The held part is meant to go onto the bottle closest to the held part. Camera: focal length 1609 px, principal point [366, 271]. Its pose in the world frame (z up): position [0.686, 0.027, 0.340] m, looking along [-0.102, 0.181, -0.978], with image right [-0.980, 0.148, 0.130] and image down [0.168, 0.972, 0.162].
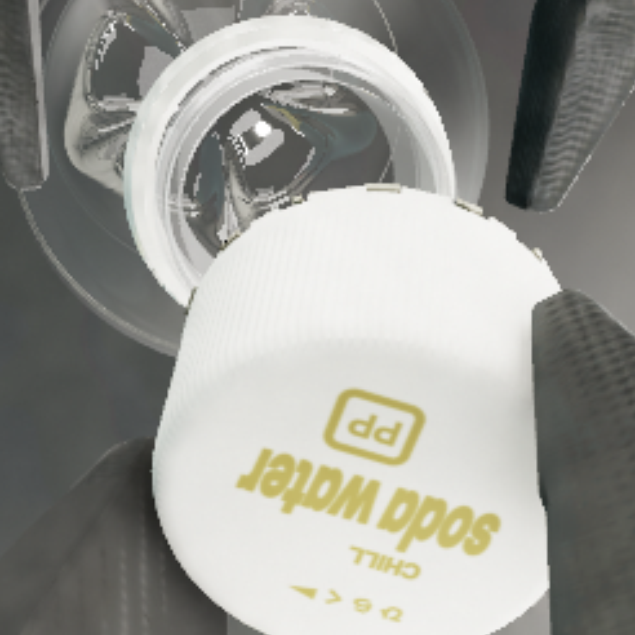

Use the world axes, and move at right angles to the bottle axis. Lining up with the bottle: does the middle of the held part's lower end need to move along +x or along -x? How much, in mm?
+x, 2.7 mm
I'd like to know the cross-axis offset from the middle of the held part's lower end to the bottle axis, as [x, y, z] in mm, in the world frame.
[2.7, -10.1, 0.0]
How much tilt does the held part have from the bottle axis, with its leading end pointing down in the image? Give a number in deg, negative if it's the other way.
-24
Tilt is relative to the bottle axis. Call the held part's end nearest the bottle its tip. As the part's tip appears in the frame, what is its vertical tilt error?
Tip tilted up
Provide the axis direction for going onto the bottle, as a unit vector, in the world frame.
[0.00, 0.00, -1.00]
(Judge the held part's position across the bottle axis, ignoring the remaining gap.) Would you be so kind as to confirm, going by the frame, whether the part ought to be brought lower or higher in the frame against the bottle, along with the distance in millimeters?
Higher, 9.6 mm
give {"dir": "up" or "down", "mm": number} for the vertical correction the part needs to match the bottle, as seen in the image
{"dir": "up", "mm": 9.6}
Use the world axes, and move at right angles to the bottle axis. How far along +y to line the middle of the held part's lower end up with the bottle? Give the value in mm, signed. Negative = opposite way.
-10.1
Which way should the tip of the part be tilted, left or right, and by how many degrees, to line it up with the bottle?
Left, 11 degrees
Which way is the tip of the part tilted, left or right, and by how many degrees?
Right, 11 degrees
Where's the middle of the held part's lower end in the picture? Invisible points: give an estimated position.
[381, 353]
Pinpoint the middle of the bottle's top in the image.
[310, 209]
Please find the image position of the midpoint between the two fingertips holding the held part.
[346, 381]
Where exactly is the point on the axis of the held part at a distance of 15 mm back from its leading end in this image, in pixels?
[368, 481]
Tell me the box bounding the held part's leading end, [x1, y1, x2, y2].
[186, 182, 580, 504]
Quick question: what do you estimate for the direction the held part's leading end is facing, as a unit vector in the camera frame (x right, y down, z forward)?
[0.07, -0.54, 0.84]
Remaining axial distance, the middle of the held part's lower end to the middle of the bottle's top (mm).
Hard to tell from nearly end-on: roughly 8 to 22 mm. A look from the side would help.
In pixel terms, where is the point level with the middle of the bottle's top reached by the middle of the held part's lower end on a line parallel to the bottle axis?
[359, 319]
